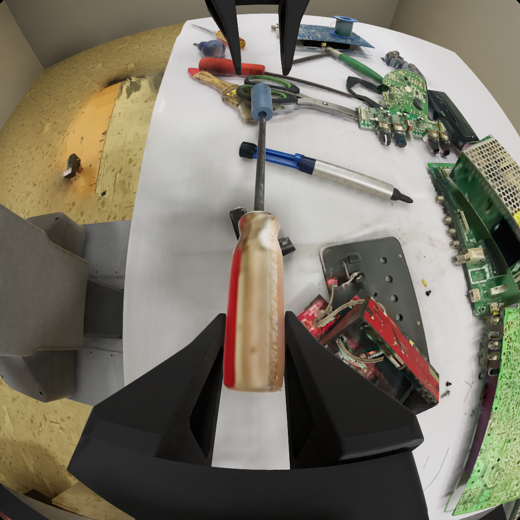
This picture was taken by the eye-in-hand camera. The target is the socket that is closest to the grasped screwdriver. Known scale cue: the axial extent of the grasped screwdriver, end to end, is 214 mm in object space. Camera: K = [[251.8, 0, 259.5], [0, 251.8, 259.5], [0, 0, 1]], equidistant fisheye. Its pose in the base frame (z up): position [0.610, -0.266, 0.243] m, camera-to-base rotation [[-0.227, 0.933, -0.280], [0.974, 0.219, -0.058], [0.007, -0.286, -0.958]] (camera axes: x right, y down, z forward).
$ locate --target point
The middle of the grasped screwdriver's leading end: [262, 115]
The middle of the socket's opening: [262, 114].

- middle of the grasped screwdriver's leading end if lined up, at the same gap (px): [262, 116]
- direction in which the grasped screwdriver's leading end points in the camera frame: [0.03, -0.87, 0.49]
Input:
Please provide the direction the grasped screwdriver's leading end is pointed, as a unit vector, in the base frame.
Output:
[-0.96, -0.19, -0.22]
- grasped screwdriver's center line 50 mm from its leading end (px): [261, 145]
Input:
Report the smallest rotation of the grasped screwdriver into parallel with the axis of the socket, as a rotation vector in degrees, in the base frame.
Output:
[-3, 12, 4]
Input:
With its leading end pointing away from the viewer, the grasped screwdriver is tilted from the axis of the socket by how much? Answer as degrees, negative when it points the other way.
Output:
13
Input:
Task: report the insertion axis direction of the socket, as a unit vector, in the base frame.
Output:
[-0.97, -0.26, 0.00]
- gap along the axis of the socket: 2 mm
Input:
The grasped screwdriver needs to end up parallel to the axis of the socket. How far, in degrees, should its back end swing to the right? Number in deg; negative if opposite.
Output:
3
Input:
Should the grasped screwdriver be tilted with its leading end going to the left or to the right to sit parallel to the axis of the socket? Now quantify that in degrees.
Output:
left, 3 degrees
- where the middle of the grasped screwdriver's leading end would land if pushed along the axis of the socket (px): [262, 114]
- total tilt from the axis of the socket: 13 degrees
